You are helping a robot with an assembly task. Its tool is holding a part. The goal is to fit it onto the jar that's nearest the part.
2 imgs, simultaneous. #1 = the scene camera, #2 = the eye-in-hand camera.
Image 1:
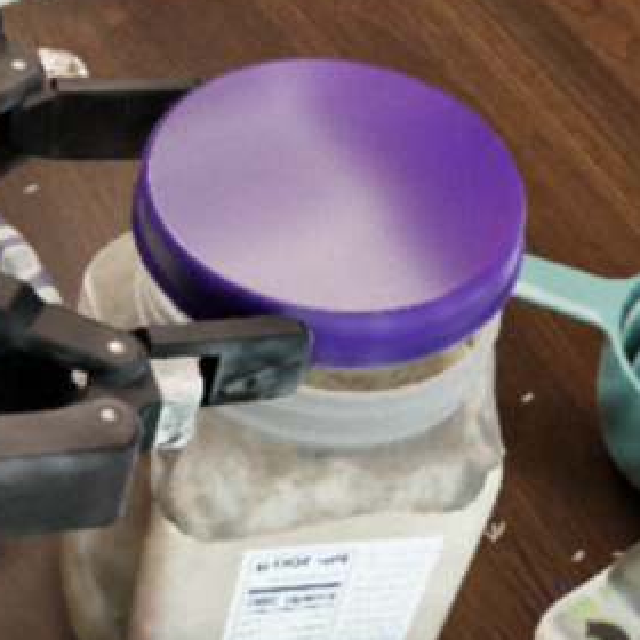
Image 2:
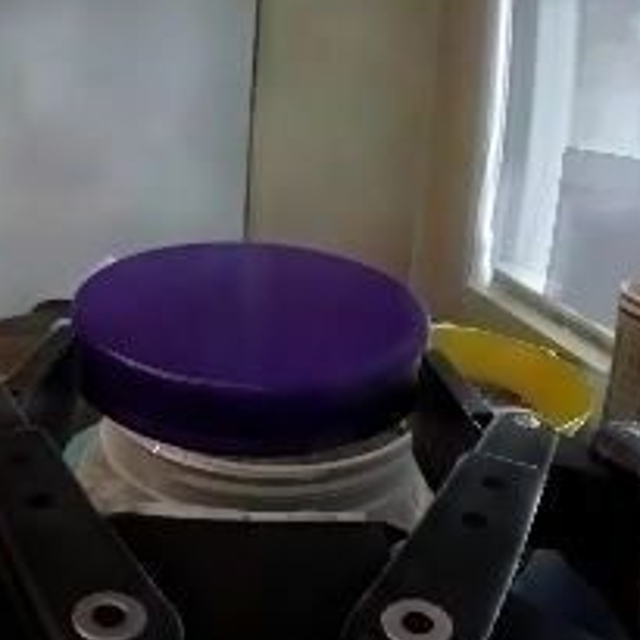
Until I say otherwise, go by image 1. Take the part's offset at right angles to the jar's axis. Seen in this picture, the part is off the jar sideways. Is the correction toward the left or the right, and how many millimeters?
Toward the right, 1.8 mm
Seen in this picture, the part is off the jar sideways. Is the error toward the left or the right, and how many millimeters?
Toward the left, 1.8 mm
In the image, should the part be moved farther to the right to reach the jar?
Yes
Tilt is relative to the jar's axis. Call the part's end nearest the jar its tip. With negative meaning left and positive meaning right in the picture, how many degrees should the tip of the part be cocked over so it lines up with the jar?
-5°
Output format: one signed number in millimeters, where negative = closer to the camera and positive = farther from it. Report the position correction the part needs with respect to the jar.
-5.5
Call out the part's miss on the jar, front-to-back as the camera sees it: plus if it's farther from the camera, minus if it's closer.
+5.5 mm
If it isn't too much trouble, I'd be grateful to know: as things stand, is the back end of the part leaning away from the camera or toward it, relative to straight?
Toward
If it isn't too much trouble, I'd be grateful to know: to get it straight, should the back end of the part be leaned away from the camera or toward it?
Away
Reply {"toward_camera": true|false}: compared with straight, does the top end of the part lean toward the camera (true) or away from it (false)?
{"toward_camera": true}
